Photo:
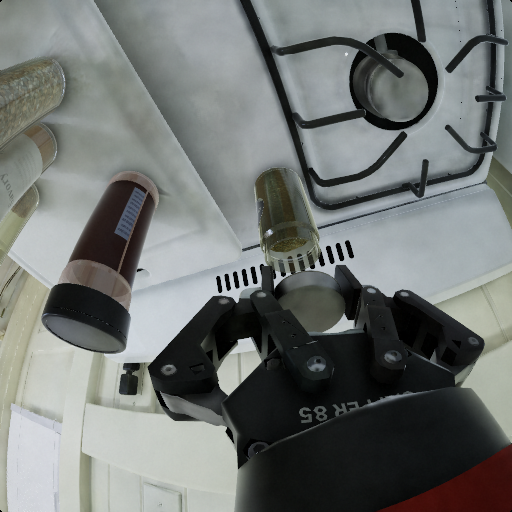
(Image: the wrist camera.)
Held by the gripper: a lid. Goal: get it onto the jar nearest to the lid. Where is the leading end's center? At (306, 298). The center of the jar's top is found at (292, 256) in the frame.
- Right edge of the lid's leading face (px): (341, 291)
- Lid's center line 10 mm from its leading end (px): (308, 309)
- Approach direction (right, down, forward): [-0.06, -0.77, 0.63]
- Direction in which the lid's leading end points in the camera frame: [0.03, -0.55, 0.84]
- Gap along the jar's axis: 32.7 mm
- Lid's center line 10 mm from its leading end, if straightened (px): (309, 312)

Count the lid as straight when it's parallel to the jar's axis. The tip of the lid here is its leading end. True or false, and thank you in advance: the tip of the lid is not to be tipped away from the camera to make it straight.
True

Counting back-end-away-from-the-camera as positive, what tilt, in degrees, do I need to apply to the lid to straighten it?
18 degrees

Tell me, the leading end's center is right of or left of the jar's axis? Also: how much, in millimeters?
Right, 3.9 mm

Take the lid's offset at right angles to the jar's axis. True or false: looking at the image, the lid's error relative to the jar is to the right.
True

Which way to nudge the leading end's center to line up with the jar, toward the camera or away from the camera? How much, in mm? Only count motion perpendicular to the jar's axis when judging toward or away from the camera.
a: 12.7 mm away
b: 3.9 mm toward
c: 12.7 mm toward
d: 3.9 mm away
b

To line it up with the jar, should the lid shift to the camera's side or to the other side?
the camera's side
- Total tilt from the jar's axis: 18°
